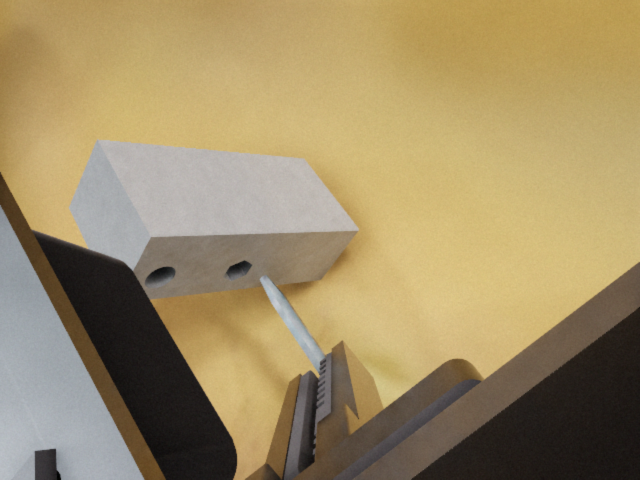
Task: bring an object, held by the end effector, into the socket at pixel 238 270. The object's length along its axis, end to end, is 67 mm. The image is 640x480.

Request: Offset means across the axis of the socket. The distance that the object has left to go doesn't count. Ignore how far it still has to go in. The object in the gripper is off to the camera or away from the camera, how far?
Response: Away from the camera, 8.0 mm.
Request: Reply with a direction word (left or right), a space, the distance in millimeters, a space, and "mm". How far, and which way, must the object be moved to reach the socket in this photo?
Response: left 4.8 mm
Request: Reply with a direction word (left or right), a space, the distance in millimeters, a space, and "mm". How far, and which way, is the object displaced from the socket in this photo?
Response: right 4.8 mm
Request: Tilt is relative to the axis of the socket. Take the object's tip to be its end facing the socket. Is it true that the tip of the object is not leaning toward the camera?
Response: No
